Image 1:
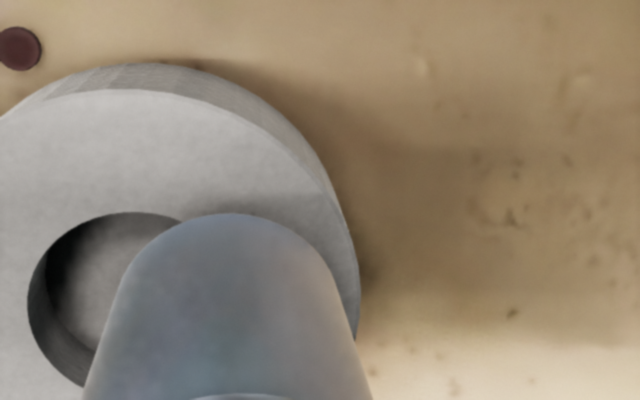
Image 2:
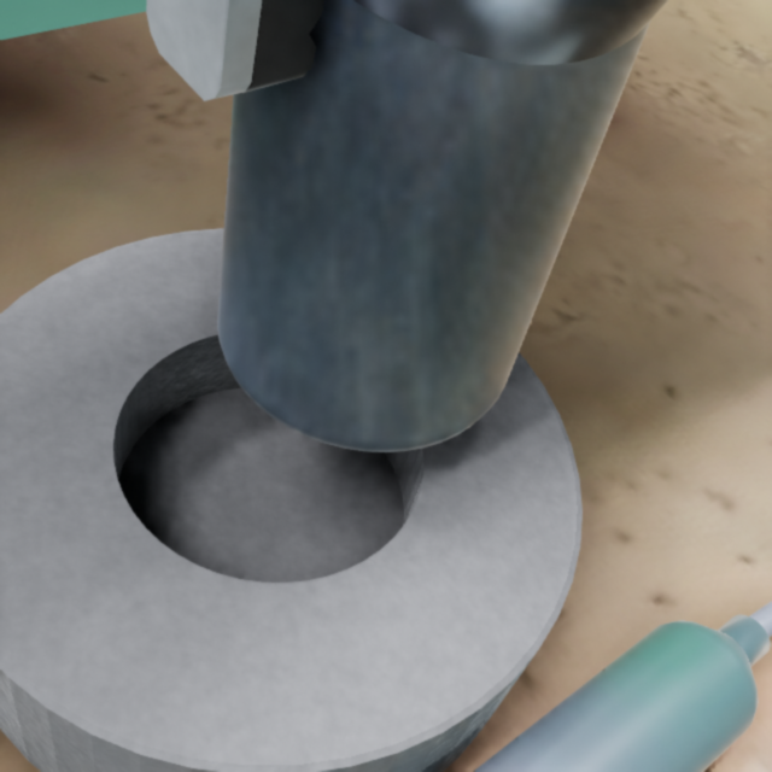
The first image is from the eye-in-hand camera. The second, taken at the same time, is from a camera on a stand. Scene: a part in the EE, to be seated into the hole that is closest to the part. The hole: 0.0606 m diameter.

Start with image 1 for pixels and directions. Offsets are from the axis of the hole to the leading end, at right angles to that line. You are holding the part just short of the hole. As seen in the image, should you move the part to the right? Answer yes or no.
No
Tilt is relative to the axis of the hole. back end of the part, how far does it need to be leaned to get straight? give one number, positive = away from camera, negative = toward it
+2°
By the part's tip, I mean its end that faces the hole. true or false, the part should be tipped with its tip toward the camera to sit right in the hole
true
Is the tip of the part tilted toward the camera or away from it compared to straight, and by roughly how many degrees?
Away from the camera, 2°
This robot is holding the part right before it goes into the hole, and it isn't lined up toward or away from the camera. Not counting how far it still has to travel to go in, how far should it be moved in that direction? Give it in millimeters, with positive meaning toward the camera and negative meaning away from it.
-9.0 mm
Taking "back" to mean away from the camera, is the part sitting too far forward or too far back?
too far forward
